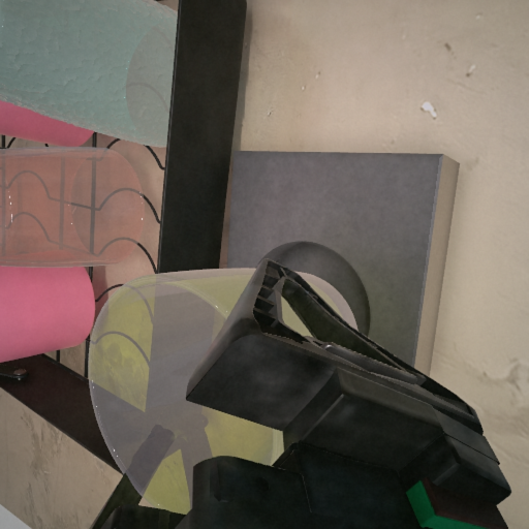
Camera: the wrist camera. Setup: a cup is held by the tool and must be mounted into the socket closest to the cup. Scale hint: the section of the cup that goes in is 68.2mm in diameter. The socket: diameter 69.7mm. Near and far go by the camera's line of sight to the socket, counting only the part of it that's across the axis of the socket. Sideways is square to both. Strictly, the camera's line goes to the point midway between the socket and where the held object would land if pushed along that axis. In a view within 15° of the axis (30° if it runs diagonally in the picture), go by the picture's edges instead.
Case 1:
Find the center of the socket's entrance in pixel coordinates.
(302, 310)
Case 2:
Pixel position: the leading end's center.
(301, 332)
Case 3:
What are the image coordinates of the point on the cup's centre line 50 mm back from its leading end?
(242, 363)
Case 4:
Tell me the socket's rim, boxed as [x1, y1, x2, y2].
[246, 241, 370, 378]
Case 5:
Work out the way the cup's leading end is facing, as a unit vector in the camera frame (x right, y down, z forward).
[0.54, -0.12, 0.84]
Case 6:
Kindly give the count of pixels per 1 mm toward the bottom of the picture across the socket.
2.0
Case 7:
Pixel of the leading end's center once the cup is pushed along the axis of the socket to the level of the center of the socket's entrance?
(304, 330)
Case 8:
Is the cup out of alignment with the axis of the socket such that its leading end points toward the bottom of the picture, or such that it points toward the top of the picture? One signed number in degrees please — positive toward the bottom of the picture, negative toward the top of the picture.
-1
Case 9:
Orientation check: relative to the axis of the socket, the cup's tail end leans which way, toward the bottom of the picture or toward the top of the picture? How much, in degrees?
Down, 1°
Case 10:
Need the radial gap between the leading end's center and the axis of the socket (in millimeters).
10.2 mm
